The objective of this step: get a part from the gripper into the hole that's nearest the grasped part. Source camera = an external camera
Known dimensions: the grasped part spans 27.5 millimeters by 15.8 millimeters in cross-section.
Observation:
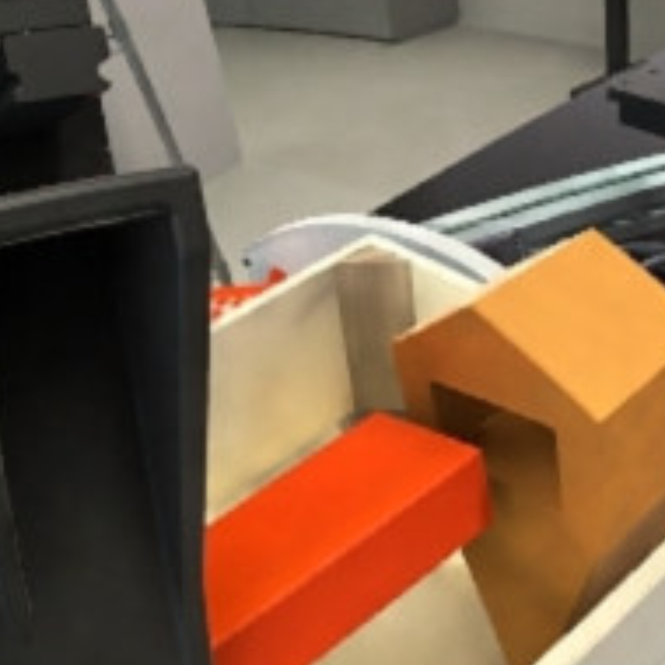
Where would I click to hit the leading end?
(435, 463)
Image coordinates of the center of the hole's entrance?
(494, 443)
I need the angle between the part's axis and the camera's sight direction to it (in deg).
59 degrees
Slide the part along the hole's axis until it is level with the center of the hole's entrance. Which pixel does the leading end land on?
(457, 446)
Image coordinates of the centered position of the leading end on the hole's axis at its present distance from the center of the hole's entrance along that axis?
(472, 460)
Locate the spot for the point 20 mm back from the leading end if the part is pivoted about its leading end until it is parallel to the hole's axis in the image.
(356, 522)
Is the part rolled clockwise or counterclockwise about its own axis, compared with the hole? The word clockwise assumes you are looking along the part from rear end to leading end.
Counterclockwise
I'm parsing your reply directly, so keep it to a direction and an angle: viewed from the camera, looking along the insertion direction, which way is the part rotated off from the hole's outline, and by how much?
counterclockwise 4°
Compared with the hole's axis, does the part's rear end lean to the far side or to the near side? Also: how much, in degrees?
Near side, 1 degree
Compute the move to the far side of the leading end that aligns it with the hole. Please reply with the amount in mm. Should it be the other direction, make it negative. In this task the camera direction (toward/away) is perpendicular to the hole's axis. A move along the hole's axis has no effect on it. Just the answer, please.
-10.7
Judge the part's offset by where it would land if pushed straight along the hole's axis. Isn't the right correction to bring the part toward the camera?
Yes
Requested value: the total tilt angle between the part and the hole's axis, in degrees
1 degree
